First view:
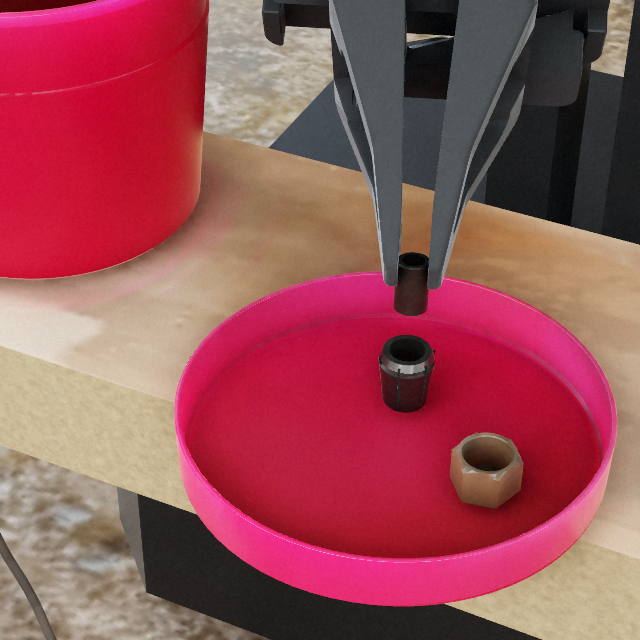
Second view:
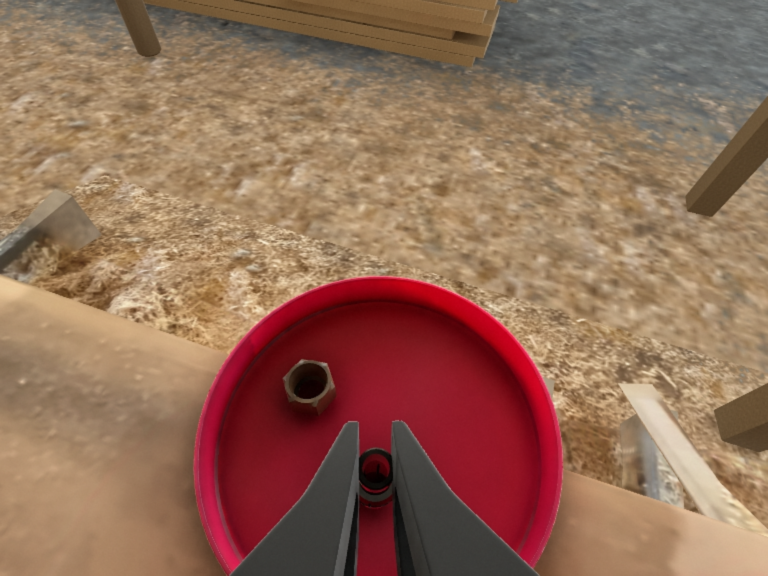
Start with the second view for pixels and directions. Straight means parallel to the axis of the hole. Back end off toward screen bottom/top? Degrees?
Toward screen bottom, 7°

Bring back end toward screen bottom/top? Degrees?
Toward screen top, 7°

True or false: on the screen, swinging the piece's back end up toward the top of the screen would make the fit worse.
False

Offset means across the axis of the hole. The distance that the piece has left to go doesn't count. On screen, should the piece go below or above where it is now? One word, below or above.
above

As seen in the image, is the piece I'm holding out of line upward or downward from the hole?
downward

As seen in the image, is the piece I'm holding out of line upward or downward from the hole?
downward
